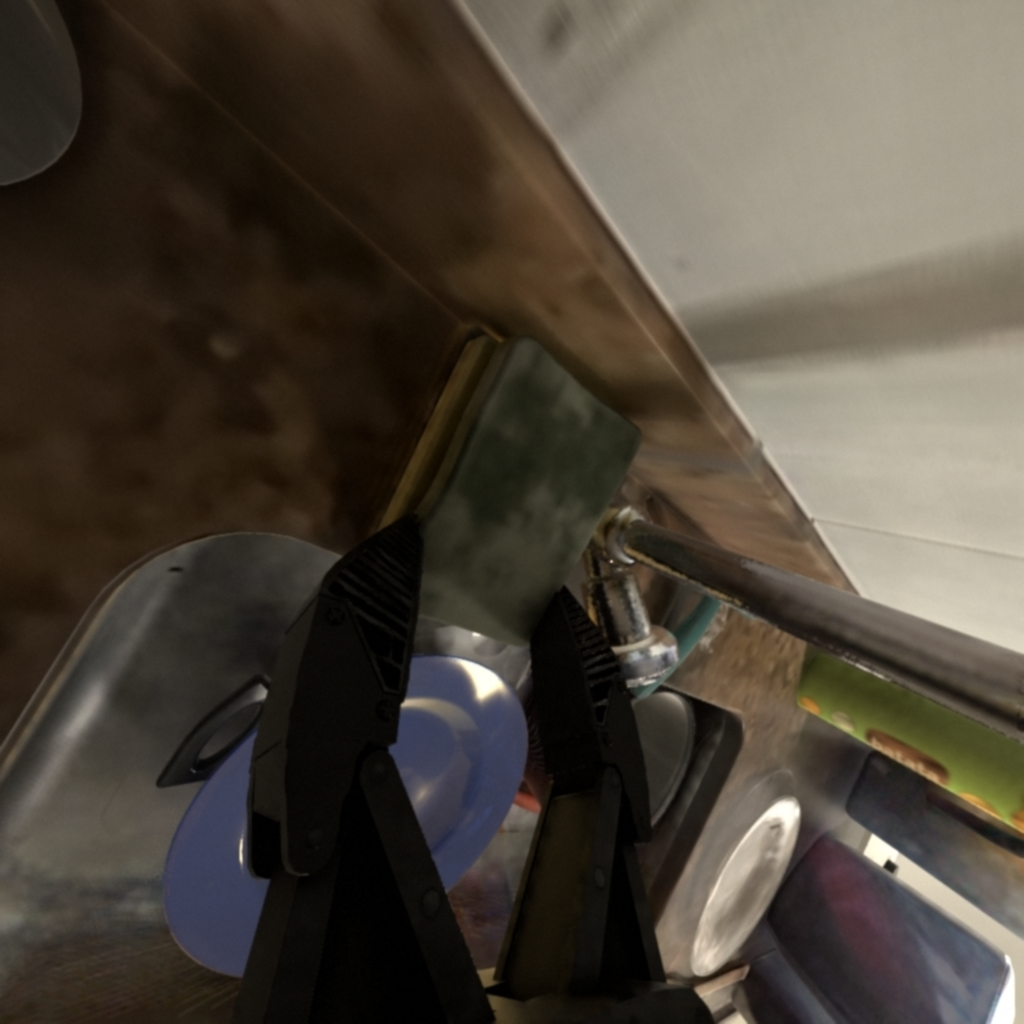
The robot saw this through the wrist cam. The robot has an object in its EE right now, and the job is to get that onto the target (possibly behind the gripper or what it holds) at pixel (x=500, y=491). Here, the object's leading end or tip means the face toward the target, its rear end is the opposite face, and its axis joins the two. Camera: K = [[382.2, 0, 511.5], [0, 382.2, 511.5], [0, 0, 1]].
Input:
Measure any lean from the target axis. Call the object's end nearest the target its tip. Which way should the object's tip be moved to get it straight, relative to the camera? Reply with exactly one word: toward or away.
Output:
toward
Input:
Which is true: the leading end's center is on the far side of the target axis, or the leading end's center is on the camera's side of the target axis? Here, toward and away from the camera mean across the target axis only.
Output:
camera's side
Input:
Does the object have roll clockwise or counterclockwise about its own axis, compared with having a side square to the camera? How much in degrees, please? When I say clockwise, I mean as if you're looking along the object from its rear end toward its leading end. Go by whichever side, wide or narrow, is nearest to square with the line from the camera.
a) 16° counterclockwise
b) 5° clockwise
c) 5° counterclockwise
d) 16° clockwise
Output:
c
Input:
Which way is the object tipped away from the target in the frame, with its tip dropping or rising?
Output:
rising
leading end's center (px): [506, 499]
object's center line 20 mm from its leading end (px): [527, 513]
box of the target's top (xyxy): [367, 330, 603, 620]
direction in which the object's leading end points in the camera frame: [-0.43, -0.29, 0.86]
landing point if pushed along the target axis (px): [493, 495]
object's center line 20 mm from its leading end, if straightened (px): [532, 509]
